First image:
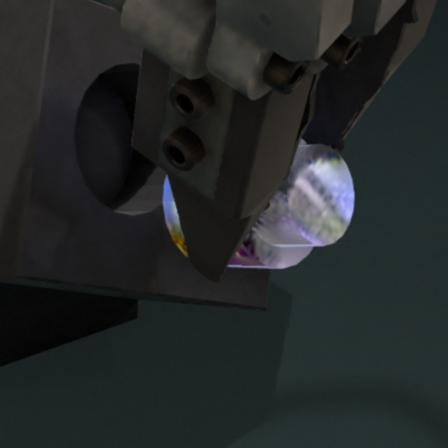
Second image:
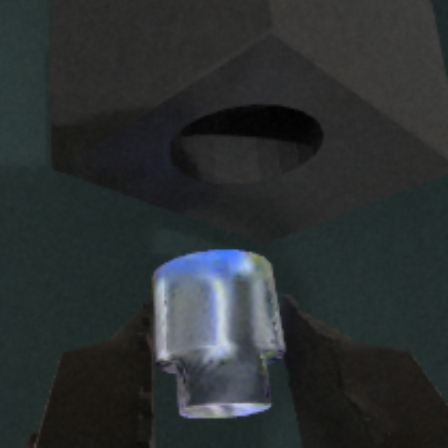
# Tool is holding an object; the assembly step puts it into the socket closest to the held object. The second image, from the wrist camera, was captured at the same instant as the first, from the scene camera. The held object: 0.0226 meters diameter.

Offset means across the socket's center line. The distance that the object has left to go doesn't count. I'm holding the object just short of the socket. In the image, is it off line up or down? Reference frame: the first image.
down
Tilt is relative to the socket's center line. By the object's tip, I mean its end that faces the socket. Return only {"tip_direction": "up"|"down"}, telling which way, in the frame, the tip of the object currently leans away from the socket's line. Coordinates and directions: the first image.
{"tip_direction": "down"}
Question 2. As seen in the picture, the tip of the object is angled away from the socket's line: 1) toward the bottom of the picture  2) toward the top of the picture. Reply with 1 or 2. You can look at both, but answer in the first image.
1
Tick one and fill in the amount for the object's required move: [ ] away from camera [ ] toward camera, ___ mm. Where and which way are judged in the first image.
Away from camera, 1.0 mm
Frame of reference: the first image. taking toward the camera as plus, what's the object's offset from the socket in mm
+1.0 mm
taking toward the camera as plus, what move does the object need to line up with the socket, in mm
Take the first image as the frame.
-1.0 mm
